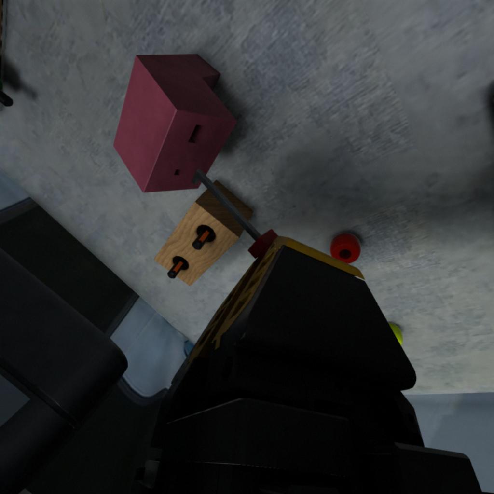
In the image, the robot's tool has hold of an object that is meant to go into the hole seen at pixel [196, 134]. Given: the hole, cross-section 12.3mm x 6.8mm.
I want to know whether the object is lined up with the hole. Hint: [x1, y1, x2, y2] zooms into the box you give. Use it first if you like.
[70, 100, 230, 260]
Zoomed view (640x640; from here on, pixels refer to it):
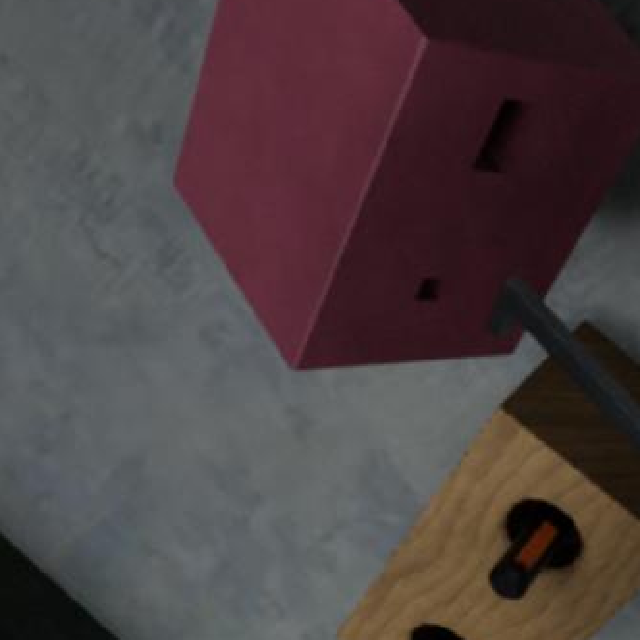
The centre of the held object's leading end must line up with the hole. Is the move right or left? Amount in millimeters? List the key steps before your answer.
Leading end at [501, 299], hole at [505, 137]
Gap along the axis ≈ 25.8 mm
Pushed straight in, it lands at [407, 167]
Its miss has a component of 97.2 px left
Scale that way ≈ 6.9 px/mm
Offset = 97.2 / 6.9 = 14.1 mm
Answer: 14.1 mm right
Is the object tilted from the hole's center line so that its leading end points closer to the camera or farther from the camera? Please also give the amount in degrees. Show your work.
If it were straight, the object would be seen about 57° from end-on
It's seen about 63° from end-on
Its back end leans 63 - 57 = 6° farther from the camera, so its leading end points closer to the camera
Answer: 6 degrees closer
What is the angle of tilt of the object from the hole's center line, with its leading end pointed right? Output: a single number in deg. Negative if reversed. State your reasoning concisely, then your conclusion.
Leading end at [501, 299]
20 mm back along its center line: [597, 404]
If it were straight, that would be at [579, 410]
The difference has a component of 16.7 px right
At about 7.54 px/mm, that's 16.7 / 7.54 = 2.2 mm
Its back end leans asin(2.2 / 20) = 6° that way, so its leading end points left
Answer: -6
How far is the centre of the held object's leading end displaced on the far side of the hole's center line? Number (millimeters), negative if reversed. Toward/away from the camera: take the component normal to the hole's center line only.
-7.4
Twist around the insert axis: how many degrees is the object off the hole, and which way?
5°, counterclockwise
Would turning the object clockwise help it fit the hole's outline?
Yes.
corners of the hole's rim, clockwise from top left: [504, 98], [541, 104], [506, 173], [471, 170]
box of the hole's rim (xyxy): [471, 98, 541, 173]
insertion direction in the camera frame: [-0.56, -0.79, 0.23]
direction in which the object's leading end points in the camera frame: [-0.67, -0.73, 0.13]
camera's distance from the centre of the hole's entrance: 16.8 cm
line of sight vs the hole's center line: 51 degrees
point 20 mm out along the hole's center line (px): [577, 233]
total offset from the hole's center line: 15.9 mm
